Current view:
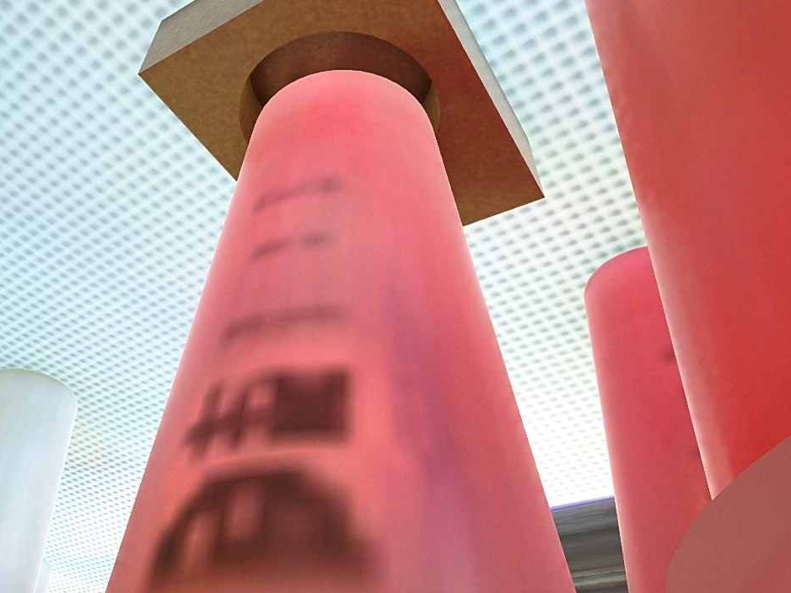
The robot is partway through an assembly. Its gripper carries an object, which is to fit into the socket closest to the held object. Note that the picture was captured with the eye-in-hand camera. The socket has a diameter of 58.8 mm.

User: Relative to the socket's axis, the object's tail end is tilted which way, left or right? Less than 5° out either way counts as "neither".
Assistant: neither
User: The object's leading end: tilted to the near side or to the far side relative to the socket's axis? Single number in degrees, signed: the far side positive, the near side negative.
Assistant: 1
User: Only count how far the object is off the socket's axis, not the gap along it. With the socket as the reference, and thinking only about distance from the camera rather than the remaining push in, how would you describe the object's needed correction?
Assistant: Closer to the camera
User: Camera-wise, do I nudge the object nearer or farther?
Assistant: nearer
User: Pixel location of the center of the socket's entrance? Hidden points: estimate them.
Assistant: (338, 120)
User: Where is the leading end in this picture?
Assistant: (342, 142)
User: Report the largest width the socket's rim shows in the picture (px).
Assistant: 201 px
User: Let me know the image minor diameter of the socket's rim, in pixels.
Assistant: 161 px
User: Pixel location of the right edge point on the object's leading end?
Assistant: (430, 144)
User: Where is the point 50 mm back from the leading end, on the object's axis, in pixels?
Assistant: (341, 270)
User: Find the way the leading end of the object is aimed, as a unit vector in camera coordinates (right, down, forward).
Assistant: [0.06, -0.67, 0.74]
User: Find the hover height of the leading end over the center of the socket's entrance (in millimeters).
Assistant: 3 mm
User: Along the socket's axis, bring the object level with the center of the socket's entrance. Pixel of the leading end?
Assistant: (342, 136)
